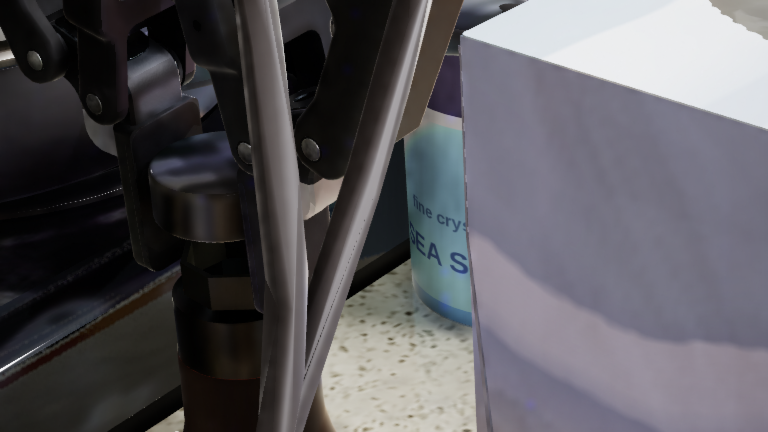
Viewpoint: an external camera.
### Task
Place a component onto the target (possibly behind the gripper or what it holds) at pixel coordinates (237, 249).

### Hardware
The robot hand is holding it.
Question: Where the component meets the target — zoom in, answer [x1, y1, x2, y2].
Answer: [100, 110, 330, 340]
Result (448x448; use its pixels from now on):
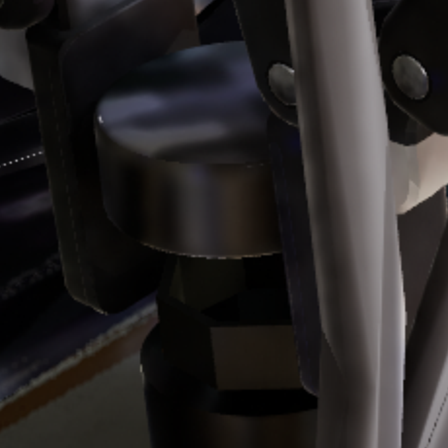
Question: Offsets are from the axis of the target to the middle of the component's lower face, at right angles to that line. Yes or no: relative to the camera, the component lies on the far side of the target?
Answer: No
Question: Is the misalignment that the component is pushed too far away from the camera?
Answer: No
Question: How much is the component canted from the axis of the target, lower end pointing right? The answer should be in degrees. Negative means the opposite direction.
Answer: -1
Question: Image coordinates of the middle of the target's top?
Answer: [267, 272]
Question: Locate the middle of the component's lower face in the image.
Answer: [244, 194]
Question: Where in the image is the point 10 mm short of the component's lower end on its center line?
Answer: [236, 117]
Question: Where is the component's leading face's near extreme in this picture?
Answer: [251, 260]
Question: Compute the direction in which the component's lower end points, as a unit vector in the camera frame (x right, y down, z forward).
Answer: [0.05, 0.88, 0.47]
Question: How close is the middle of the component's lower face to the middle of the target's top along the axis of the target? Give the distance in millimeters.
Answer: 13.5 mm
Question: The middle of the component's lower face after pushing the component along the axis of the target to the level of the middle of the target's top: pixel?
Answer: [255, 295]
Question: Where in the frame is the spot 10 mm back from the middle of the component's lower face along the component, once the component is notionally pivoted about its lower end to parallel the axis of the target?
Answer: [235, 117]
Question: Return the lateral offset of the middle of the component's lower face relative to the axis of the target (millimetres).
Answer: 5.5 mm
